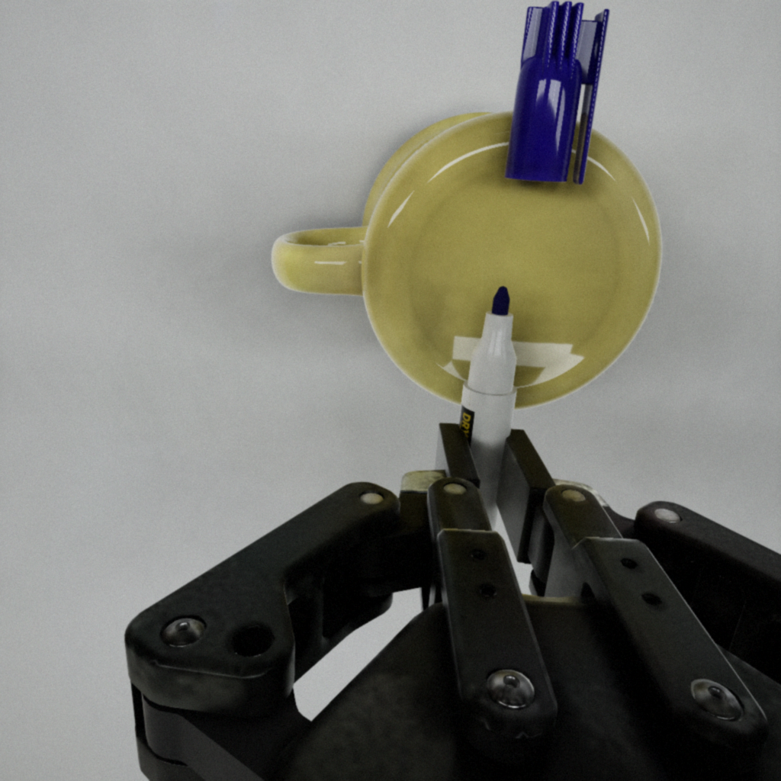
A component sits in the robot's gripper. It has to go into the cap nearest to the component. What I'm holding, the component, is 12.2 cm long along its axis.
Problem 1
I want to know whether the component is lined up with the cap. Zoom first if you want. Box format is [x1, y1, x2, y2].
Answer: [390, 130, 660, 400]
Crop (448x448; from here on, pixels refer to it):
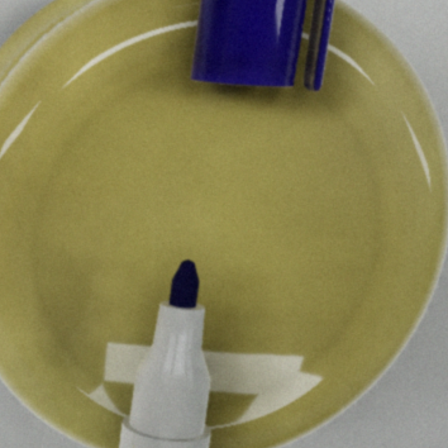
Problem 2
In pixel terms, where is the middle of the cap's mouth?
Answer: [240, 83]
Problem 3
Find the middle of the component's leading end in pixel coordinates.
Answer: [188, 259]
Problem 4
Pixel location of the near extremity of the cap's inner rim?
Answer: [241, 85]
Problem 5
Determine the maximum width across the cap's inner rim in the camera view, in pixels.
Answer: 87 px
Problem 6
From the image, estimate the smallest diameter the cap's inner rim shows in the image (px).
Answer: 3 px
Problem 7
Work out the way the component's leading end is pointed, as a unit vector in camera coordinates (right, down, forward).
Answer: [0.07, -0.94, -0.34]
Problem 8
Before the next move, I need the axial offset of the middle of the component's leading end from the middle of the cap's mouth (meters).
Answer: 0.0265 m
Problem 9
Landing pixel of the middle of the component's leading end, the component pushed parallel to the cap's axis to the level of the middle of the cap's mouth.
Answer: [212, 83]
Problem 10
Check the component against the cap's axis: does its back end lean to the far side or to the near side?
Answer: near side
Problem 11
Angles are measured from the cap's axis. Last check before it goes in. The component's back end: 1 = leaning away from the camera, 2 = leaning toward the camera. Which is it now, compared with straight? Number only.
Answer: 2
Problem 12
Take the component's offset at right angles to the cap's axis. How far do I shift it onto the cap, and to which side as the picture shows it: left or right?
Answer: 4.3 mm to the right
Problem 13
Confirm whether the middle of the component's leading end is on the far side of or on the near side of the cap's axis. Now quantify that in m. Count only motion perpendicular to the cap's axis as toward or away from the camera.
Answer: Can't tell exactly from this view: somewhere between 0.0180 m to the near side and 0.0030 m to the far side. I'd look again from closer, or from another side.
